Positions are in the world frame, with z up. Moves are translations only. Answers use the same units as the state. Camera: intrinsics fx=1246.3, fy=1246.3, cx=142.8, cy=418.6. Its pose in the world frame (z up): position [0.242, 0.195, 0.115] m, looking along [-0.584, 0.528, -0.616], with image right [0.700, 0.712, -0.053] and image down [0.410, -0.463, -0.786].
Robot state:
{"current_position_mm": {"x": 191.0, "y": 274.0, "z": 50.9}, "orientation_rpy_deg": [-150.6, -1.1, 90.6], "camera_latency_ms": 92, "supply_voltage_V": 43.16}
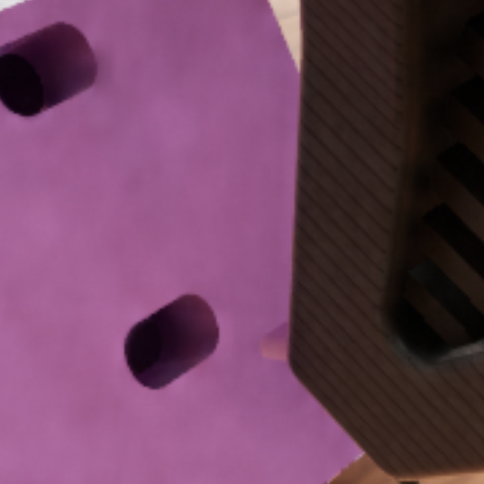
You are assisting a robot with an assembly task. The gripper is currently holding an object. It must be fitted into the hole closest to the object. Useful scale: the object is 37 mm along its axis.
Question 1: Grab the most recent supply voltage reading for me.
43.16 V
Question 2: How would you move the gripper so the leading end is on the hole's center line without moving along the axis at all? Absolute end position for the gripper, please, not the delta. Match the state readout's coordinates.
{"x": 190.1, "y": 271.9, "z": 52.5}
